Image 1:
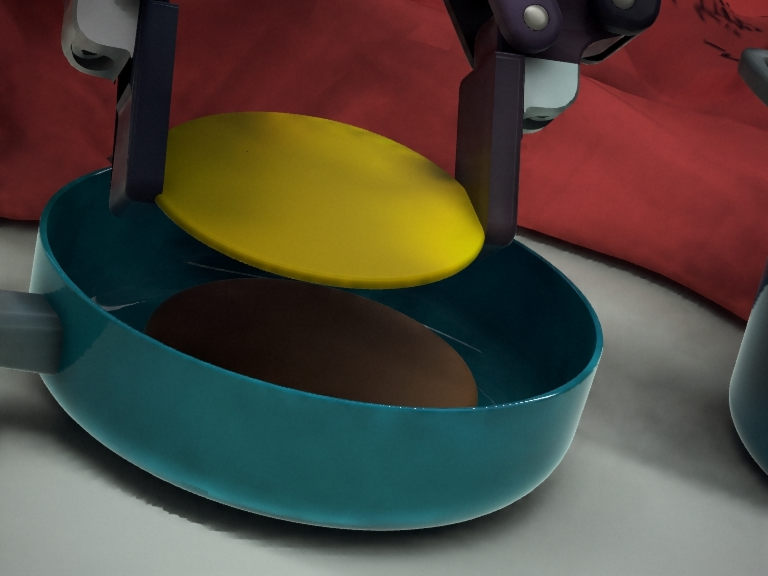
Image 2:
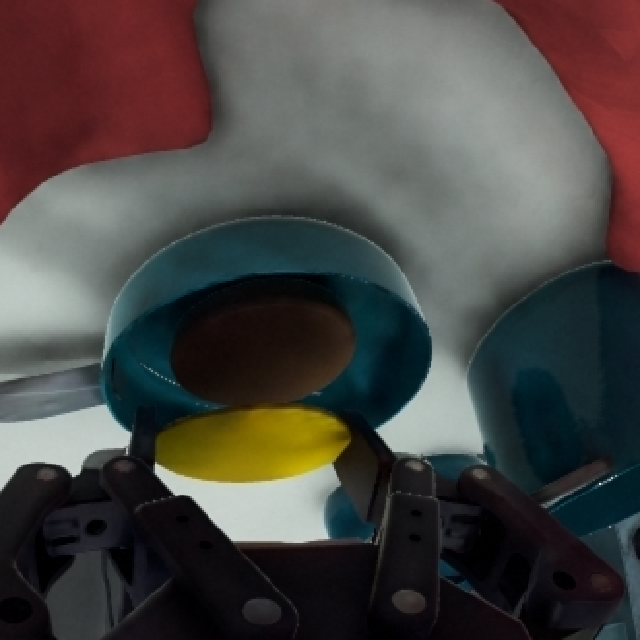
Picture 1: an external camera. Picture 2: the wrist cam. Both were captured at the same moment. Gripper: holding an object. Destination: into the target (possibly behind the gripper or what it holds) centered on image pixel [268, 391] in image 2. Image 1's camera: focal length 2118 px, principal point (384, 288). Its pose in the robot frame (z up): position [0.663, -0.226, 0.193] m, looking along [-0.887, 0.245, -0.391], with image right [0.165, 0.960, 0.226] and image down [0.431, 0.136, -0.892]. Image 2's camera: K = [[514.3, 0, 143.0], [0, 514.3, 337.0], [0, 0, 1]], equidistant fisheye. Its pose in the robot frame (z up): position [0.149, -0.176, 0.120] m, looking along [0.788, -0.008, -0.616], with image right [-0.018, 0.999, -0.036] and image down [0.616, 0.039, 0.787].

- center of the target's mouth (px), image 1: (324, 273)
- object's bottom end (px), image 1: (314, 200)
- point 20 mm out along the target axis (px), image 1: (346, 180)
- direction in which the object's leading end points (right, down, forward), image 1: [-0.23, 0.85, 0.47]
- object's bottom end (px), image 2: (250, 445)
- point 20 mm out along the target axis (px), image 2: (274, 445)
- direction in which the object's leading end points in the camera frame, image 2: [0.04, -0.83, 0.55]
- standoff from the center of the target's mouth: 17.2 mm
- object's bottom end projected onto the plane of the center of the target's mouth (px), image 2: (246, 400)
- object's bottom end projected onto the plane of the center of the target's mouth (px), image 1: (295, 281)
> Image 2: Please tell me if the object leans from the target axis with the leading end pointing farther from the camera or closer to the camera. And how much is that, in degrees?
closer, 4 degrees
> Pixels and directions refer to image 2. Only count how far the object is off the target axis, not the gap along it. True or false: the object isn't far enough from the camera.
False
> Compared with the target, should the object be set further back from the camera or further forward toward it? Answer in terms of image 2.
Further forward
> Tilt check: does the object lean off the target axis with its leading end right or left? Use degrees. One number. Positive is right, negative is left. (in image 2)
2
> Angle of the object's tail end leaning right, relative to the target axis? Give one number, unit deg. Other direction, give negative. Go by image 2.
-2
